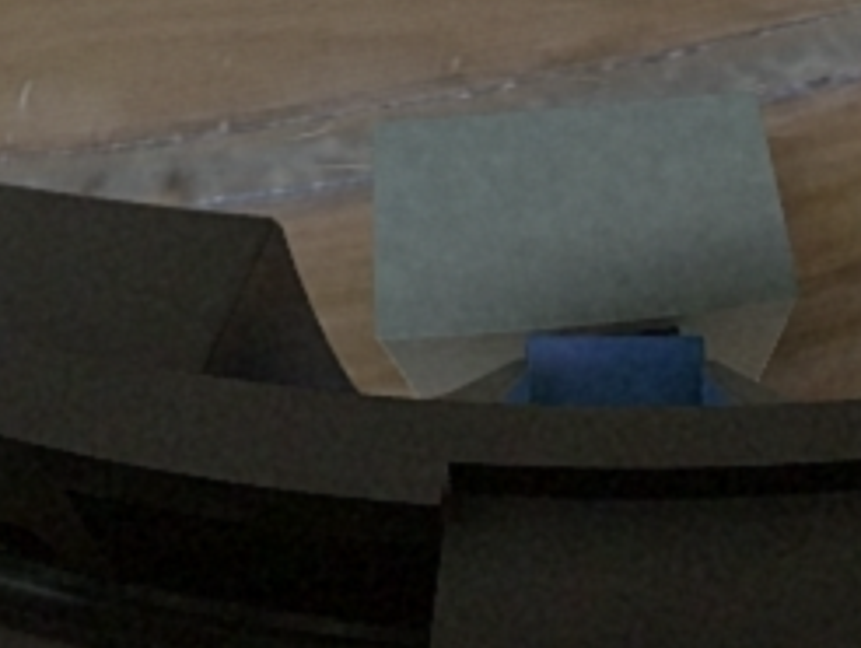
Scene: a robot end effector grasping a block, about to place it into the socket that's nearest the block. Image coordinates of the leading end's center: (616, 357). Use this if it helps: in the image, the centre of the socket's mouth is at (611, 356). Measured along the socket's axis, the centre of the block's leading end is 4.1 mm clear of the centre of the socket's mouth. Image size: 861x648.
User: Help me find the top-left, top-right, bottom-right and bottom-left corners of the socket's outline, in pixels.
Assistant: (524, 341), (696, 323), (686, 367), (536, 383)
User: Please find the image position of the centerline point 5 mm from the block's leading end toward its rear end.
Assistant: (616, 387)
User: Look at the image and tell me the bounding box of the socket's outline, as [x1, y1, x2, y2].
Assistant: [524, 323, 696, 383]
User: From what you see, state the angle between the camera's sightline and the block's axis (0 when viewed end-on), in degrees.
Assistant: 75
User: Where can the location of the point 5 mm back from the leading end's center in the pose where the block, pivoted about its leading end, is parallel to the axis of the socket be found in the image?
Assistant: (620, 387)
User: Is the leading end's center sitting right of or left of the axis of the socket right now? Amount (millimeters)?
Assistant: 0.8 mm right
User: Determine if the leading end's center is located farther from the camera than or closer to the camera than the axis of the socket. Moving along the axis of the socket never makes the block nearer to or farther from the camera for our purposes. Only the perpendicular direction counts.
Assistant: closer
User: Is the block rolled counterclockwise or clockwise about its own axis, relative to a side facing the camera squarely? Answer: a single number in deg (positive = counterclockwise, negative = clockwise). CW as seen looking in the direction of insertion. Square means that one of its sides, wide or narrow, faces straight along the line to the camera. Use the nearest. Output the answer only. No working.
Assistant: 1
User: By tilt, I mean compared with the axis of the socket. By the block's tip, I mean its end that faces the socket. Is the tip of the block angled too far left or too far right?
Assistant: Too far right
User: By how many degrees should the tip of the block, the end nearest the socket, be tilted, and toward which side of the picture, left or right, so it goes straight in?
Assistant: 7° to the left
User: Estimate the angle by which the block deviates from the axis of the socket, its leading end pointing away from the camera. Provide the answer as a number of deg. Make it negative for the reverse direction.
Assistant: 0
